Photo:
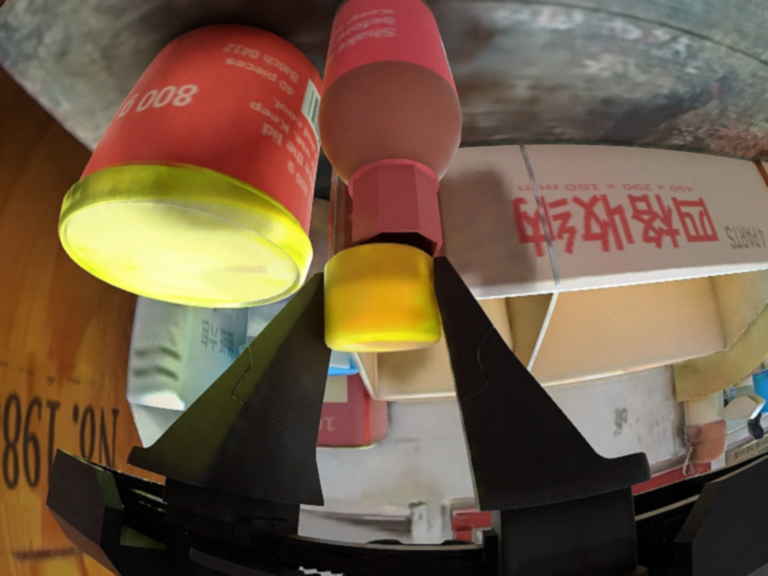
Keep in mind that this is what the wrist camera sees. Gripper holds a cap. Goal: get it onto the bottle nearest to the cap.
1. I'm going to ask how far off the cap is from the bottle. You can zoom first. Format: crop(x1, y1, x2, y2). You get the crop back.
crop(270, 160, 510, 400)
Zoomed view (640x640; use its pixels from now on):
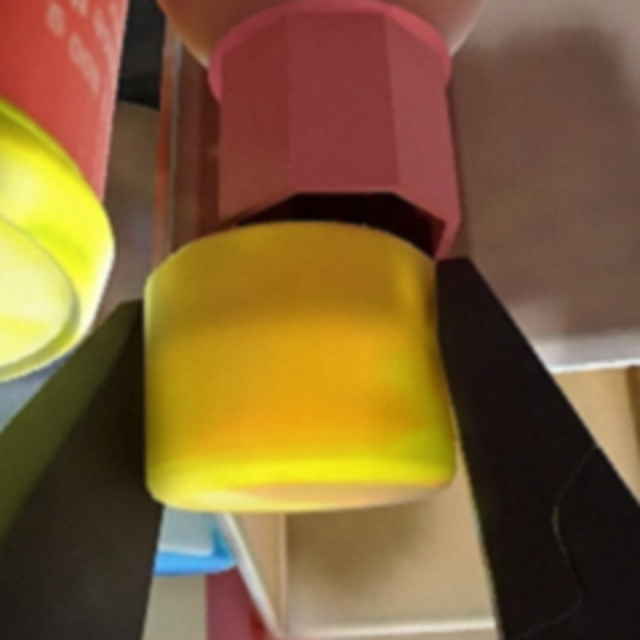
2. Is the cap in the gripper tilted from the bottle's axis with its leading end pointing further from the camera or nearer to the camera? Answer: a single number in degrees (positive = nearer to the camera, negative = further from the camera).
3
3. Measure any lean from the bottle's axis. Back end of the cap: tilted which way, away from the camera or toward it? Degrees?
Away from the camera, 3°
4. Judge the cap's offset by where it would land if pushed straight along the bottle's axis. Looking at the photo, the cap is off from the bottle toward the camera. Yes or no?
No
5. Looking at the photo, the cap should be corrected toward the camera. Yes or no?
Yes
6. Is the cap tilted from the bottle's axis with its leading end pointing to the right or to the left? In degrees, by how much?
1° left
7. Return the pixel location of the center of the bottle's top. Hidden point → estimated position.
x=338, y=242
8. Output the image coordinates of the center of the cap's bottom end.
x=292, y=272
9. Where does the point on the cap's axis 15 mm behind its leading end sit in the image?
x=298, y=398
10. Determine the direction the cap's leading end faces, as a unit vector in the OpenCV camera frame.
[-0.05, -0.96, 0.28]
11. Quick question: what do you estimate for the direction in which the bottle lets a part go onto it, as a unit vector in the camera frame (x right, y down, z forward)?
[-0.03, -0.94, 0.34]
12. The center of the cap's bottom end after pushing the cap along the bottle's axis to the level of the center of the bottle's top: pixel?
x=292, y=254
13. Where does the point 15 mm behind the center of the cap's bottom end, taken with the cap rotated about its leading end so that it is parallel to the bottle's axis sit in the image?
x=295, y=396
